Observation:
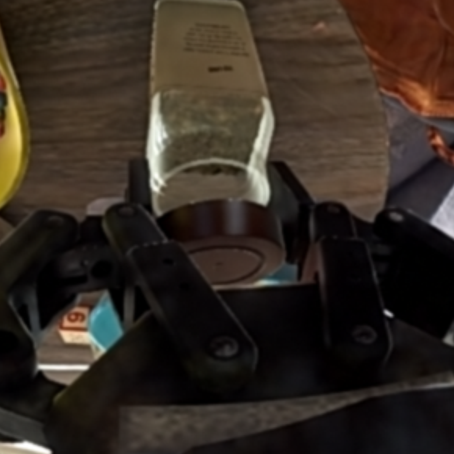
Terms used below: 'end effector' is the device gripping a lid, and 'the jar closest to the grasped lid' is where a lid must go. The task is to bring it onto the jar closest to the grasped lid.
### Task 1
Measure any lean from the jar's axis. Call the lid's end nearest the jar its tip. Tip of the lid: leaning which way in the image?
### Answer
Left
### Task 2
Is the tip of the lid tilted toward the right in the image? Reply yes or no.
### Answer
no
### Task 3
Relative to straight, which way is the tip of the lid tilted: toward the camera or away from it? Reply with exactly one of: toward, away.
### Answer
toward
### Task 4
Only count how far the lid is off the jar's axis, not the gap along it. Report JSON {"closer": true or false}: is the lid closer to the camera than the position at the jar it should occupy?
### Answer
{"closer": false}
